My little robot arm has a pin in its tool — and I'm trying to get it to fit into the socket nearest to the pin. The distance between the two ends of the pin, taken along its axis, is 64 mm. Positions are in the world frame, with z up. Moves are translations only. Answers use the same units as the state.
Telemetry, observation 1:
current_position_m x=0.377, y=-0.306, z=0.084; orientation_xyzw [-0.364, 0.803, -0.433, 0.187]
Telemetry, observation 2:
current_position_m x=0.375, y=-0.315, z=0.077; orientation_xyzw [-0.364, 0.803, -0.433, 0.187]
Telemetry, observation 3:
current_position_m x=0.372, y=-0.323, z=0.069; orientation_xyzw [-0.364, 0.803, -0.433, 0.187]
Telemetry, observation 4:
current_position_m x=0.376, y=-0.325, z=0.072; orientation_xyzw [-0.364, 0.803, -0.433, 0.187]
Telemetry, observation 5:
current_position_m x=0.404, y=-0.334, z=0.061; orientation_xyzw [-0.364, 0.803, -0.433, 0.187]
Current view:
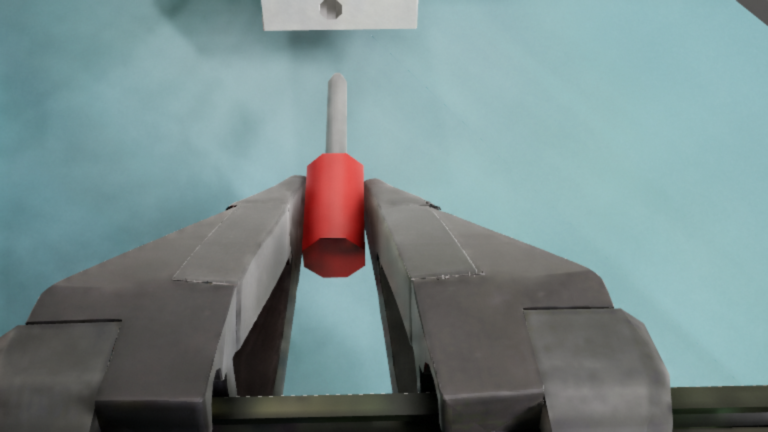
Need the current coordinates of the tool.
x=0.404, y=-0.334, z=0.061
